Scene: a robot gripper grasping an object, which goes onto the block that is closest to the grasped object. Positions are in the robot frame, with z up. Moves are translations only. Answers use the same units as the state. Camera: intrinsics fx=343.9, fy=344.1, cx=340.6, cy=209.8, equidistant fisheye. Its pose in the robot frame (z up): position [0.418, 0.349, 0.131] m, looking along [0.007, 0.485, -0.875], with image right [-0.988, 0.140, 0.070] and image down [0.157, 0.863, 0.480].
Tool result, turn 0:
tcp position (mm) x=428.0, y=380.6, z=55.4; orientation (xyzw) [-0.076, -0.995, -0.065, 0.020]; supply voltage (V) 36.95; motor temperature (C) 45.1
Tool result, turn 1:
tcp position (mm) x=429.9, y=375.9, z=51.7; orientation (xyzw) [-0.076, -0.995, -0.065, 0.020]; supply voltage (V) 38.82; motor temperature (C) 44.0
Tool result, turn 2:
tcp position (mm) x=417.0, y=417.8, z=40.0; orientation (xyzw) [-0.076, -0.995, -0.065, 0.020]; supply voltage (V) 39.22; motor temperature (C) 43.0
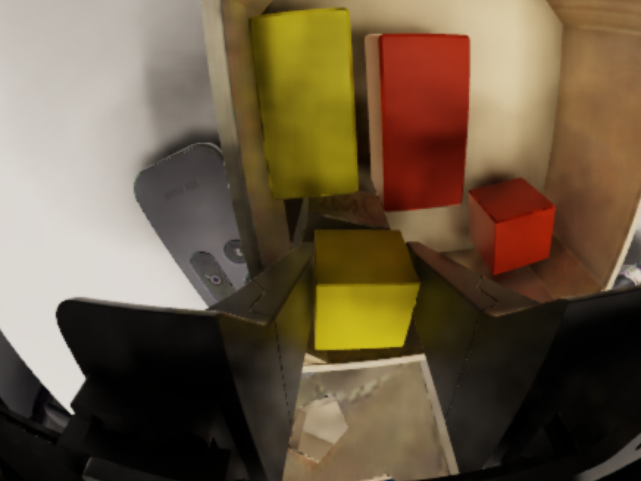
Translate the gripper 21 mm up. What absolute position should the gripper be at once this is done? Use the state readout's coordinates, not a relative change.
x=417.0, y=417.8, z=61.0

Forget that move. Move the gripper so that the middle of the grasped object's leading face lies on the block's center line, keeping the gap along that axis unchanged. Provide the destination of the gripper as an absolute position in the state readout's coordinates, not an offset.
x=422.0, y=414.3, z=40.0
